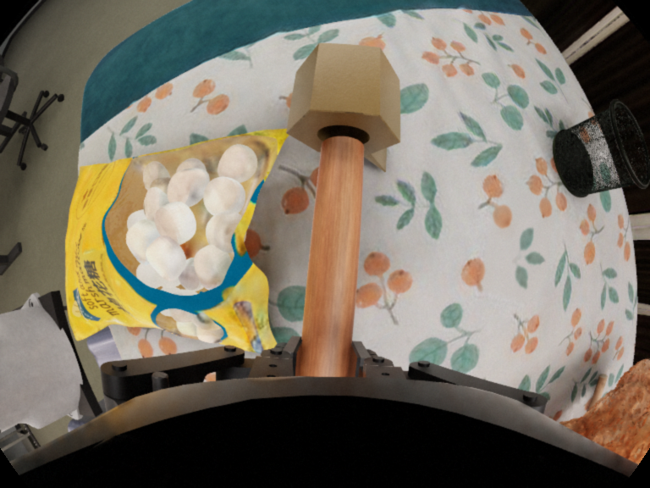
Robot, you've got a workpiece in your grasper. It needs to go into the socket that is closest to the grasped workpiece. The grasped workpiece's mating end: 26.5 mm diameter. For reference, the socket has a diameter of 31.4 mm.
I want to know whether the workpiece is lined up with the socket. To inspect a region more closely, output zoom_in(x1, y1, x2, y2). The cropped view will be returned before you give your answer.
zoom_in(230, 60, 480, 310)
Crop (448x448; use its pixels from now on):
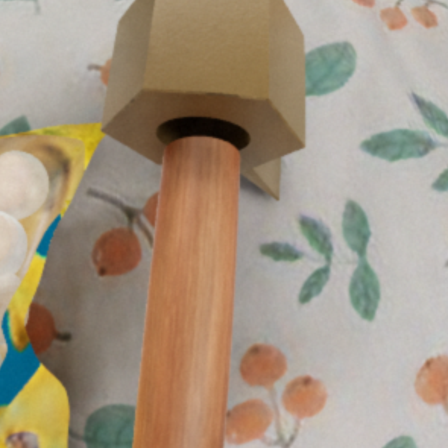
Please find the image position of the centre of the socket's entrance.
(203, 137)
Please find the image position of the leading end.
(202, 154)
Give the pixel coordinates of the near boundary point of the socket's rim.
(204, 116)
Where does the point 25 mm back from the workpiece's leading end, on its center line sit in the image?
(197, 222)
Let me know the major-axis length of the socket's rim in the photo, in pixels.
95
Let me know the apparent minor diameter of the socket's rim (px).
38
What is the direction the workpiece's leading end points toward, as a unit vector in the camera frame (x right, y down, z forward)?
[0.08, -0.99, 0.13]
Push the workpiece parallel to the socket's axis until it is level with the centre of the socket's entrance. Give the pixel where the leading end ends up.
(203, 143)
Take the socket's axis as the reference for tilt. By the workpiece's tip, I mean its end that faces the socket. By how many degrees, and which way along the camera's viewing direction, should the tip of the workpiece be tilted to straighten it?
7° toward the camera
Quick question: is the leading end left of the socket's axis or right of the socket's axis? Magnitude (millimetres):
0.2 mm right
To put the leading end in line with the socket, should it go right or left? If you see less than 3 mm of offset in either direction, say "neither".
neither
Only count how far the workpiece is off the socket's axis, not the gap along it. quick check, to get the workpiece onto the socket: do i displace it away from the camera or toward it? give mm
toward the camera, 5.4 mm
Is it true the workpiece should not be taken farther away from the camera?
Yes
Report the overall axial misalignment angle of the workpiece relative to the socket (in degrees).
7
